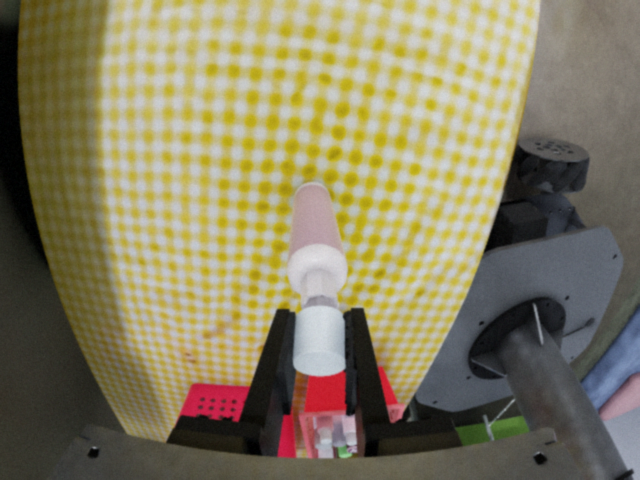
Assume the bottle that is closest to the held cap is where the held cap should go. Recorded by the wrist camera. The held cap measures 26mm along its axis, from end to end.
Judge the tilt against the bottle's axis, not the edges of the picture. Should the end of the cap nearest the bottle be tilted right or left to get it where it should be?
left

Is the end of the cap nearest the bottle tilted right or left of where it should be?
right

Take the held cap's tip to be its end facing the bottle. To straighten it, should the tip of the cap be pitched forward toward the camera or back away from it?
The tip should be pitched back away from the camera.

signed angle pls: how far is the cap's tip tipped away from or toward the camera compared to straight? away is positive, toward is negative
-10.0°

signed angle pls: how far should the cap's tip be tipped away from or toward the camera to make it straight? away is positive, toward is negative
+10.0°
